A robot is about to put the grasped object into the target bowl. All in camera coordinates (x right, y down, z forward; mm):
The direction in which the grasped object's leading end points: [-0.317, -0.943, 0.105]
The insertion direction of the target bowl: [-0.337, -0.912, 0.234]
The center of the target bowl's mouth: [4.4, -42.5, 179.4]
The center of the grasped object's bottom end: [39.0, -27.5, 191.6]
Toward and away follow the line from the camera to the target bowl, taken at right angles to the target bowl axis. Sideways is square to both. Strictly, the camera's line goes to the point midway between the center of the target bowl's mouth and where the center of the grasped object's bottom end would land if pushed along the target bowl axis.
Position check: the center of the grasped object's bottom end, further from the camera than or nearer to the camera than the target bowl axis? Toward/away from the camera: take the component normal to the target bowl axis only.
Further
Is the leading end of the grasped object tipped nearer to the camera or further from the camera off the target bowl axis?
Nearer
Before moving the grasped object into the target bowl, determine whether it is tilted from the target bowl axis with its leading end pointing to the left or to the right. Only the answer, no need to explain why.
Right
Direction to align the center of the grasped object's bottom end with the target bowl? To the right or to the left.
Left
